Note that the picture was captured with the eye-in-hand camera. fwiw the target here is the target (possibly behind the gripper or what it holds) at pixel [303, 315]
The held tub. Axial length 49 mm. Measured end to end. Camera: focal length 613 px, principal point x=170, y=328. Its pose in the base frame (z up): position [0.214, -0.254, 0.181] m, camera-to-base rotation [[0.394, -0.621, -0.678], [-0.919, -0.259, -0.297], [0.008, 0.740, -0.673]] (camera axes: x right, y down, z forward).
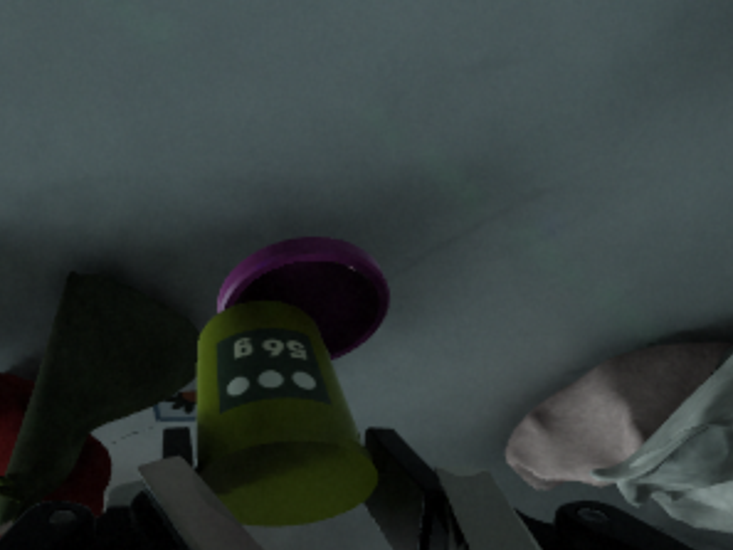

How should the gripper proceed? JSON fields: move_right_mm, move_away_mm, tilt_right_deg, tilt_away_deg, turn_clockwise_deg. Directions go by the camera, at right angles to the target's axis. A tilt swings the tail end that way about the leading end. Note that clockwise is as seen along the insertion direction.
{"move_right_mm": 14.7, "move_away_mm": -7.0, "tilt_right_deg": 1, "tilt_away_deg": -1, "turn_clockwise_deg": 0}
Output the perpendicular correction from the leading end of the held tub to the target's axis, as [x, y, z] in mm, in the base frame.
[14.5, -7.5, 0.0]
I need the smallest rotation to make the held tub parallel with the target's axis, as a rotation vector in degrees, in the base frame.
[0, 1, 0]
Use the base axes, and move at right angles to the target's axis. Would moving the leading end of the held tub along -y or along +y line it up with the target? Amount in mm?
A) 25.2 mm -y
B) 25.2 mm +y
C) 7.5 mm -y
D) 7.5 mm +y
C
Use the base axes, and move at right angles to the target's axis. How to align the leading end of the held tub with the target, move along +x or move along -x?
+x
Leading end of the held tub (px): x=257, y=340
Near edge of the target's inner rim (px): x=297, y=263
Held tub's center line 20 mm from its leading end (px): x=264, y=394
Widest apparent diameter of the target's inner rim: 146 px
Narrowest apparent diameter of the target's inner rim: 97 px
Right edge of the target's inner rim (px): x=378, y=303
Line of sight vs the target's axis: 47.9°
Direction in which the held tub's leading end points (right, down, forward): [0.00, -0.75, 0.66]
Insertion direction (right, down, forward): [-0.01, -0.74, 0.67]
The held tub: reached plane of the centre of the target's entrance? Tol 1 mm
Yes
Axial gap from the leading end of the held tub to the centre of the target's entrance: 0.6 mm
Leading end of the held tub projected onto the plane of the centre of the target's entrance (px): x=257, y=339
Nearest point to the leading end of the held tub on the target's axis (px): x=304, y=317
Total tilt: 1.1°
